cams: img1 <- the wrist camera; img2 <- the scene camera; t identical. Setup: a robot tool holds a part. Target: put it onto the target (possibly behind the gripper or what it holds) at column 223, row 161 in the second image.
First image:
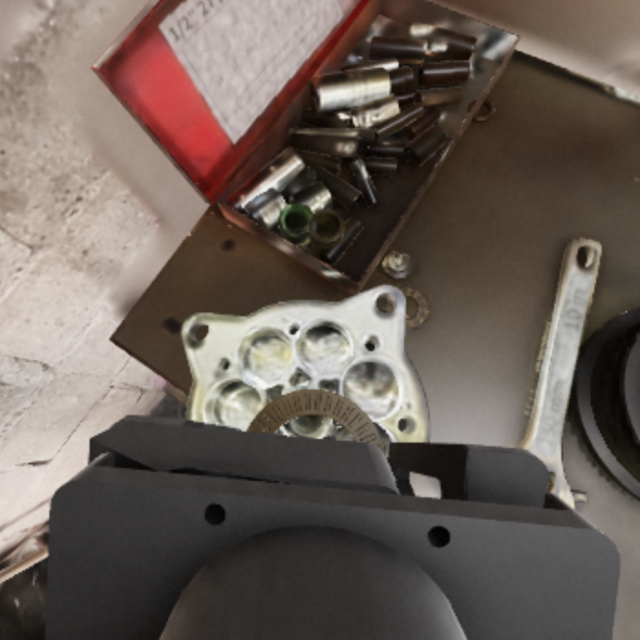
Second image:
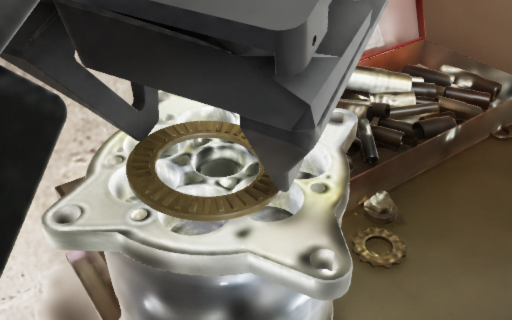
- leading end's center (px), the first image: [312, 464]
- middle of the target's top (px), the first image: [308, 416]
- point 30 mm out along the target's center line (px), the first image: [304, 416]
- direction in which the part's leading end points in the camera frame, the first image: [0.04, 0.27, 0.96]
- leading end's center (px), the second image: [207, 166]
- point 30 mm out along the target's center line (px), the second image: [221, 103]
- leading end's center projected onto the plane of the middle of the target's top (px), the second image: [209, 188]
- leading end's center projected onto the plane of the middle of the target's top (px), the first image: [313, 461]
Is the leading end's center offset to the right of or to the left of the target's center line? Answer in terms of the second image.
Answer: left
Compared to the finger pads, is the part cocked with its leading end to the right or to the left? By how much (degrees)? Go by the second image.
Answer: Can't tell exactly from this view: probably between 19 degrees left and 13 degrees right. I'd look again from closer, or from another side.
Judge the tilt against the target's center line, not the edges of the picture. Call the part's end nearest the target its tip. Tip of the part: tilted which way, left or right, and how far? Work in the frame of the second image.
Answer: 4° to the left
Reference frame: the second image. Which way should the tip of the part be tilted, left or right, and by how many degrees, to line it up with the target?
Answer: Right, 4 degrees
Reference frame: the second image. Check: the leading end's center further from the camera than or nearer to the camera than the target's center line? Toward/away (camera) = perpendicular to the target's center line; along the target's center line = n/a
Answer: nearer
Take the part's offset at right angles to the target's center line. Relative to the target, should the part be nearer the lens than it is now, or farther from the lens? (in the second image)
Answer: Farther
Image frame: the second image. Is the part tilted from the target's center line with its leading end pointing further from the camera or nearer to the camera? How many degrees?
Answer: 1 degree further
